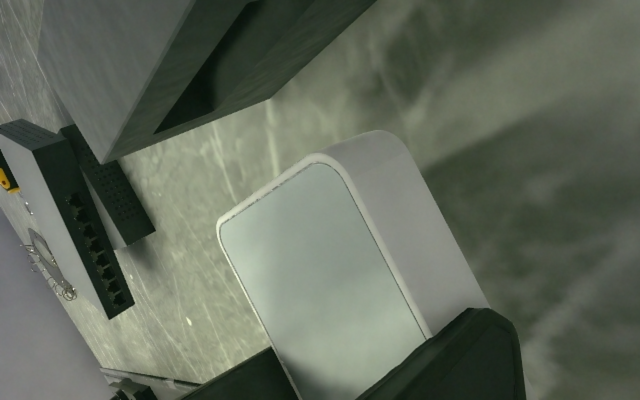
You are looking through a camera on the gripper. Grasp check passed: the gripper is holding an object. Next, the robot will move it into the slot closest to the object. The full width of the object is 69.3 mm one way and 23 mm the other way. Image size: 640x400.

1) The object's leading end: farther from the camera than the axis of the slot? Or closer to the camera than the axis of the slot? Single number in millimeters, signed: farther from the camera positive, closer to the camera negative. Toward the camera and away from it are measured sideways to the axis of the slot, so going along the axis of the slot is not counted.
-0.3
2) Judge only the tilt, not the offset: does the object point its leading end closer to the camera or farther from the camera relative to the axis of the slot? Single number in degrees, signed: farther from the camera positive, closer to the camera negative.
5
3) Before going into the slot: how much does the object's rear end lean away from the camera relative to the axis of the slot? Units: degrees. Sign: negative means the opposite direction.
-5
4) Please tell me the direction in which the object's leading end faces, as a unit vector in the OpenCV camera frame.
[-0.46, -0.89, 0.01]
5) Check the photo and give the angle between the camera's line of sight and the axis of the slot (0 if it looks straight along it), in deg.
75
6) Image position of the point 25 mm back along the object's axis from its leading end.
(327, 256)
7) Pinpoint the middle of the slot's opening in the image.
(225, 72)
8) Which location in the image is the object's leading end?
(286, 177)
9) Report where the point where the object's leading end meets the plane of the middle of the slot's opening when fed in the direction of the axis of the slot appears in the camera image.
(226, 72)
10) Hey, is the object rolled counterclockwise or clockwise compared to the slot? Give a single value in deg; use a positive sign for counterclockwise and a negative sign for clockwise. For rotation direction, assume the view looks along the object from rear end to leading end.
-1
